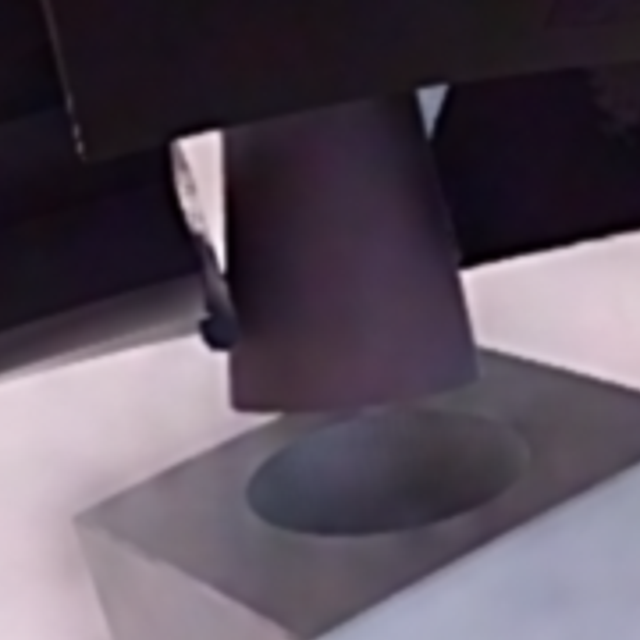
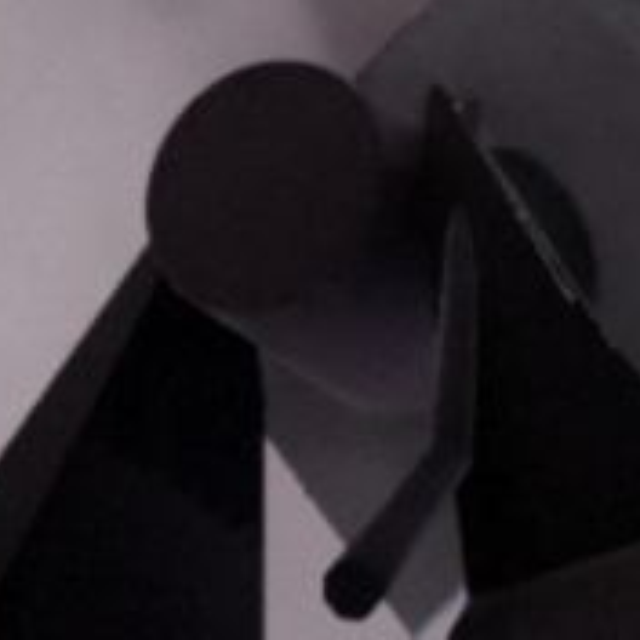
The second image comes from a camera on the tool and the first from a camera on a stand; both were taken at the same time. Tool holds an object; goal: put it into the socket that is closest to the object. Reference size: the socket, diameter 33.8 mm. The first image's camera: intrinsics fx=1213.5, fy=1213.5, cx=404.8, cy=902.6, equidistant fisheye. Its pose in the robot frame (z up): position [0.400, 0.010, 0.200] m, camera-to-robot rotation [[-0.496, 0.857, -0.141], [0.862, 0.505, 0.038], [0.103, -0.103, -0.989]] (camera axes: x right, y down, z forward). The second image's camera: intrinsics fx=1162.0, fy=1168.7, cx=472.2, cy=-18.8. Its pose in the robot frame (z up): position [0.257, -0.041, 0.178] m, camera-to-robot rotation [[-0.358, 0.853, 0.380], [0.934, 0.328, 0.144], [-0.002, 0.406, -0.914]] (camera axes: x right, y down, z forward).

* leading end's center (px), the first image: (355, 386)
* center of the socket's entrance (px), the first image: (386, 467)
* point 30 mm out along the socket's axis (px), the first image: (343, 226)
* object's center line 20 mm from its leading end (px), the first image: (333, 218)
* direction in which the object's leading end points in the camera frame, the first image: [0.11, 0.83, 0.55]
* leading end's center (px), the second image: (403, 268)
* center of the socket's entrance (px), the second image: (453, 280)
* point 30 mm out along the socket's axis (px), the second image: (344, 287)
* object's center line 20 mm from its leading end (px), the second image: (329, 224)
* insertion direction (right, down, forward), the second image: [0.32, 0.22, 0.92]
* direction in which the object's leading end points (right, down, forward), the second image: [0.29, 0.42, 0.86]
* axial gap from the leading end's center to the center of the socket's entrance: 10 mm
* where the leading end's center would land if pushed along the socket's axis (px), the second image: (436, 268)
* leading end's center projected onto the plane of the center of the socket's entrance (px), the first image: (369, 463)
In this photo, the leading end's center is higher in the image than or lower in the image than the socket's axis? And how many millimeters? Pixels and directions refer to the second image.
higher, 2 mm
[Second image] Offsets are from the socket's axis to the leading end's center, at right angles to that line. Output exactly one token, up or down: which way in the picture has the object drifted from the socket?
up
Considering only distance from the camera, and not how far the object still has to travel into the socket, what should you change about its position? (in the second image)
Move it closer to the camera
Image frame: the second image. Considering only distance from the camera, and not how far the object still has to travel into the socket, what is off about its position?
It is too far from the camera
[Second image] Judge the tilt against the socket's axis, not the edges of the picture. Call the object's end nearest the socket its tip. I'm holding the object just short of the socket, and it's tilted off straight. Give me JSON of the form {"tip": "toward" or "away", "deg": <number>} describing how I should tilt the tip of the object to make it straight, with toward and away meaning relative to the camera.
{"tip": "toward", "deg": 2}
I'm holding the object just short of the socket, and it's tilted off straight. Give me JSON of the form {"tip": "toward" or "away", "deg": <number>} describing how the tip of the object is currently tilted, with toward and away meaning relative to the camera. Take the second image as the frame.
{"tip": "away", "deg": 2}
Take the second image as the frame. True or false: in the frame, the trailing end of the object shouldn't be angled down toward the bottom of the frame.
False
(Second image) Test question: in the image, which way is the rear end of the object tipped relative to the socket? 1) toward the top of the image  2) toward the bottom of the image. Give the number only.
1
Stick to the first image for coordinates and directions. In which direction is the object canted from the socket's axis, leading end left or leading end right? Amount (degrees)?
left, 3°
